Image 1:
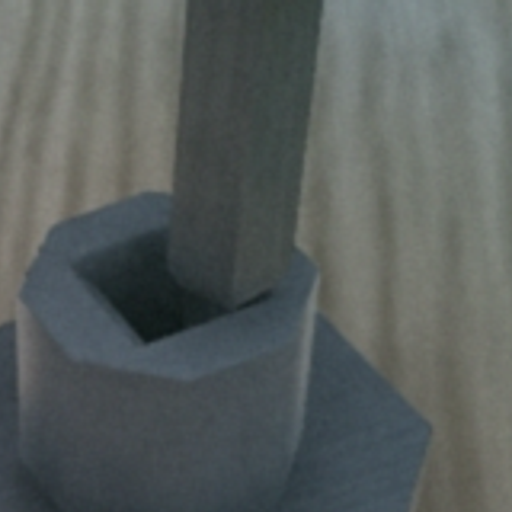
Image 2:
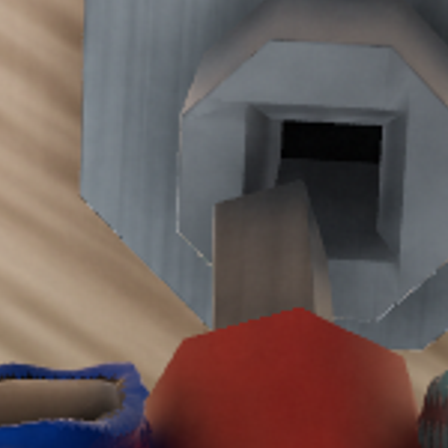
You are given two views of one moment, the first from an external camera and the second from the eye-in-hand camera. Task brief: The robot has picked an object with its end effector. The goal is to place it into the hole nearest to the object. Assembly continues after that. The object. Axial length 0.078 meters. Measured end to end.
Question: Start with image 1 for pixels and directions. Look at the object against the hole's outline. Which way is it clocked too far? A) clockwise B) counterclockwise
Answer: B
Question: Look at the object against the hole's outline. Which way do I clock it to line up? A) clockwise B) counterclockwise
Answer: A
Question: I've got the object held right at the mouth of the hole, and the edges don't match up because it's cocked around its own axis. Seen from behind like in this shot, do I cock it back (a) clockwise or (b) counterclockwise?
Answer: a
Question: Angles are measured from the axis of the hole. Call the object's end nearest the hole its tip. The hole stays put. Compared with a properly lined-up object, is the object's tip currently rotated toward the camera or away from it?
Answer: The tip is rotated 7.2° toward the camera.
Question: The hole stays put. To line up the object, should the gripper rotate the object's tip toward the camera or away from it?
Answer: Rotate the tip 7.2° away from the camera.
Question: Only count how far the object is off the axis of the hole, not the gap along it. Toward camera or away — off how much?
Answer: 2 mm toward the camera.
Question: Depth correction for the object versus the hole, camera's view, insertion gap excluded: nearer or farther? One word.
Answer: farther
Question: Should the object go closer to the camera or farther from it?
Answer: Farther
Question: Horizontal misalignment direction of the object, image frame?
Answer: right
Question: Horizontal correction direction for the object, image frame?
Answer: left
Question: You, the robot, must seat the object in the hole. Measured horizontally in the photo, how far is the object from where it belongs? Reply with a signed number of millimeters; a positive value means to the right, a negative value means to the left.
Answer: +5 mm
